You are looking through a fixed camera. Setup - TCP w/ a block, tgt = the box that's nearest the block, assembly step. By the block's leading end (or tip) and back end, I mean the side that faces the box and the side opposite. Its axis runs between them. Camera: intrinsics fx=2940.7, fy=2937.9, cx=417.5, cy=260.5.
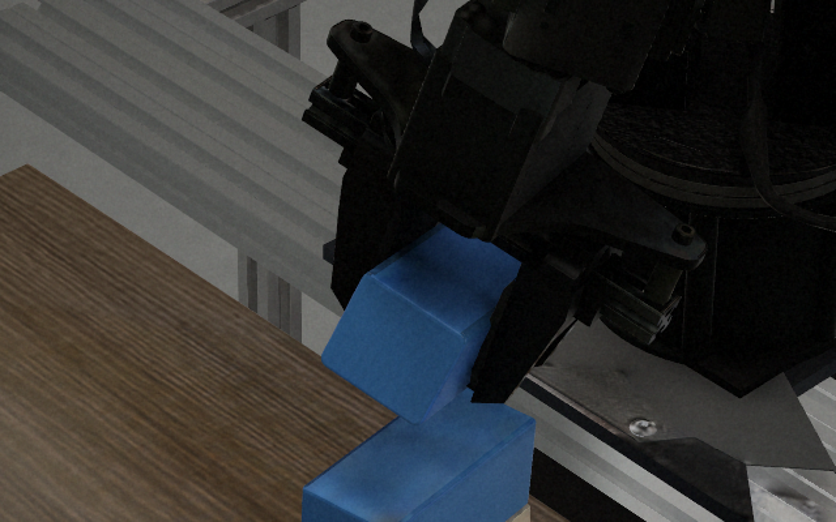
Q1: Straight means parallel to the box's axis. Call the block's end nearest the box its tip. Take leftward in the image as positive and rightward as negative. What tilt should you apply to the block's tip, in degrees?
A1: -21°
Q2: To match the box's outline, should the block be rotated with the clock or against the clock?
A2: with
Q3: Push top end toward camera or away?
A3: toward
